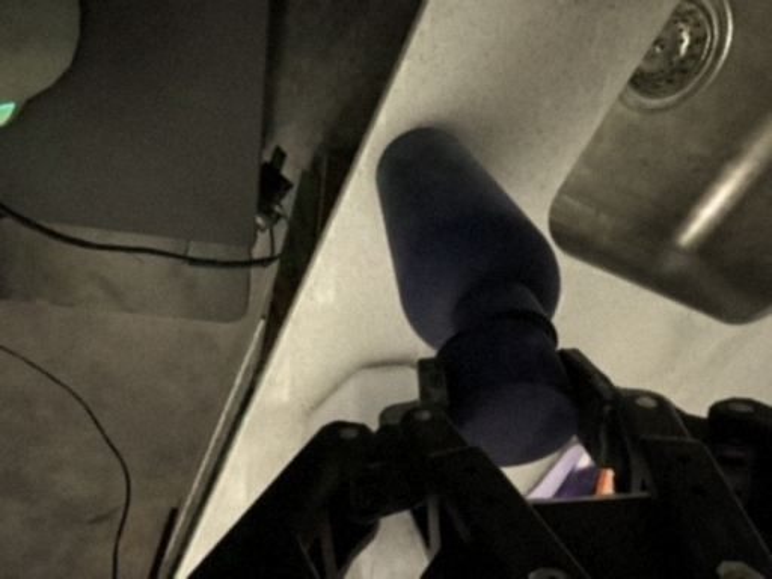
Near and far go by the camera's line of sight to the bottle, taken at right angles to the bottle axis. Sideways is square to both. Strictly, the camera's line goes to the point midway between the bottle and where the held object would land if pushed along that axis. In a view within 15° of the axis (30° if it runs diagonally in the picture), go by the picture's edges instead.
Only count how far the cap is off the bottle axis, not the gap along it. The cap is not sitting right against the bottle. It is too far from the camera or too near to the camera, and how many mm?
Too near to the camera, by 7.4 mm.
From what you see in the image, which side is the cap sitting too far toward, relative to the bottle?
The left
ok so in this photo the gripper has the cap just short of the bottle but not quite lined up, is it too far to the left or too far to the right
too far to the left
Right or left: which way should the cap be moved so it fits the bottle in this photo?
right
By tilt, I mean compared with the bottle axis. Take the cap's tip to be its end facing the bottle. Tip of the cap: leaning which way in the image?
Right
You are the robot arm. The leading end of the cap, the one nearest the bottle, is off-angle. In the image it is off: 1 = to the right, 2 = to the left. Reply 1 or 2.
1
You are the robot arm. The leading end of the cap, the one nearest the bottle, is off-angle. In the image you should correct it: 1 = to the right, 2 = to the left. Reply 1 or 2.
2
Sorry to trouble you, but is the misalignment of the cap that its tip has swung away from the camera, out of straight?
No
